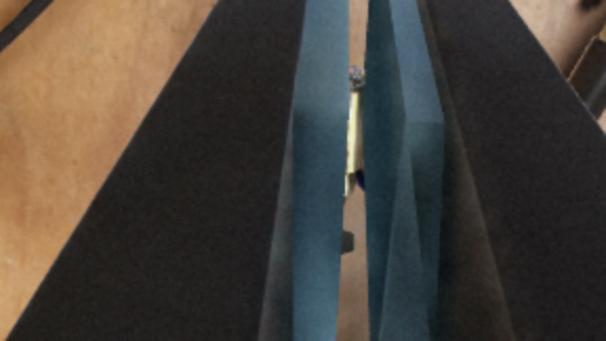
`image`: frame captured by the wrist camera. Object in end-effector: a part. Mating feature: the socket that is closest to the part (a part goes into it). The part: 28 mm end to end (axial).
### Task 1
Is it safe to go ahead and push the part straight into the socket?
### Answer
Not yet. Swing the part's tail end 26° further from the camera, pivoting on its leading end. Move the part 2 mm to the left and 6 mm nearer to the camera. Then push it straight in.
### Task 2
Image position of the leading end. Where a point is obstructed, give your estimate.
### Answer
(345, 199)
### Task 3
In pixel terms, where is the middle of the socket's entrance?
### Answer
(332, 240)
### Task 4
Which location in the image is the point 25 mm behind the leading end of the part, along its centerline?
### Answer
(351, 92)
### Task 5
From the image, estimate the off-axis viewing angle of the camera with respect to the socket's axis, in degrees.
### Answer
54°
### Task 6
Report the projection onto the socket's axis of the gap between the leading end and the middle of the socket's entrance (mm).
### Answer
3 mm
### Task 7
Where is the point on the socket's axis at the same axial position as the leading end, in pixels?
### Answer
(333, 221)
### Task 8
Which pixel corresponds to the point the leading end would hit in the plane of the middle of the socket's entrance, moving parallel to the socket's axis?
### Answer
(344, 217)
